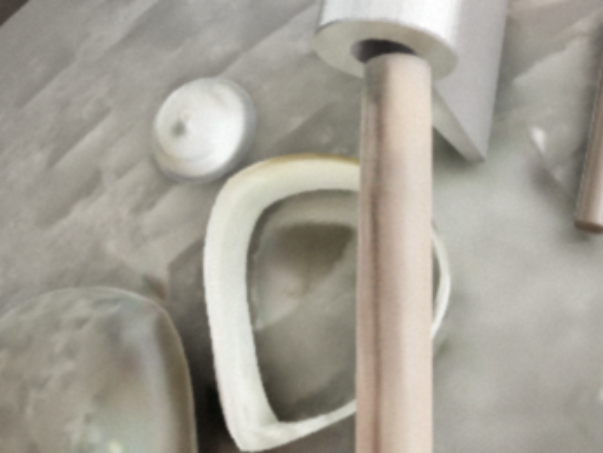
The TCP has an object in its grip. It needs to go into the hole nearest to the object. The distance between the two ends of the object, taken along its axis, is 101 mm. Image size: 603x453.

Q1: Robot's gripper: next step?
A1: Swing the object's tail end 7.8 deg to the left and 7.1 deg further from the camera, pivoting on its leading end. Shift the object 2.5 mm to the left and 3.2 mm further from the camera. Then guide it straight in.
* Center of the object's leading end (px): [396, 70]
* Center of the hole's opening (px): [384, 55]
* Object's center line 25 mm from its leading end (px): [394, 212]
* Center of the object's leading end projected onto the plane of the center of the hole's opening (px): [400, 49]
